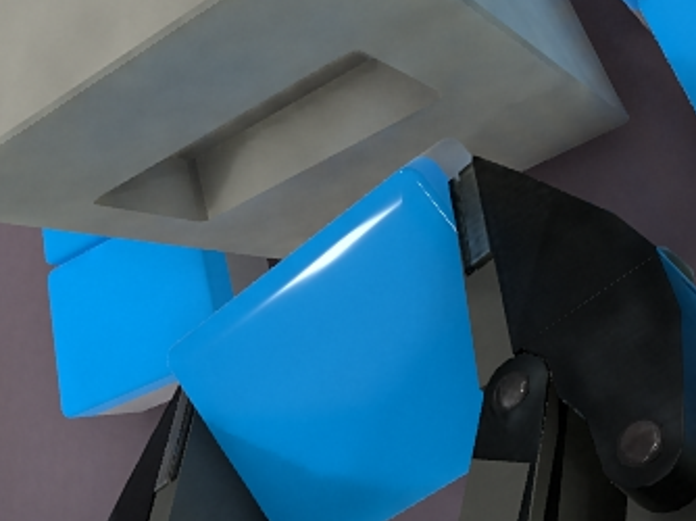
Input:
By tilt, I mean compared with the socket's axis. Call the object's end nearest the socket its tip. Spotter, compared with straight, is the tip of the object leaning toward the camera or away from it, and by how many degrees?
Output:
Toward the camera, 15°

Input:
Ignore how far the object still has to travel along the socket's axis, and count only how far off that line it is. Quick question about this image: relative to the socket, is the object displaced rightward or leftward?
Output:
It's displaced rightward.

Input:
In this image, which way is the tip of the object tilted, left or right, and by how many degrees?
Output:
Left, 21 degrees

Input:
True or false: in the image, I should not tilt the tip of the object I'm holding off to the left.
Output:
True

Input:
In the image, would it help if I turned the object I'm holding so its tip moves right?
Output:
Yes

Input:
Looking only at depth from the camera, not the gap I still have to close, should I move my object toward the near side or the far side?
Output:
Toward the near side.

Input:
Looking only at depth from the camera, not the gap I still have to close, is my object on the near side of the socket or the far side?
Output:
It's on the far side.

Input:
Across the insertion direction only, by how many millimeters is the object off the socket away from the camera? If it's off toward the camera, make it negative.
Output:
+3.6 mm
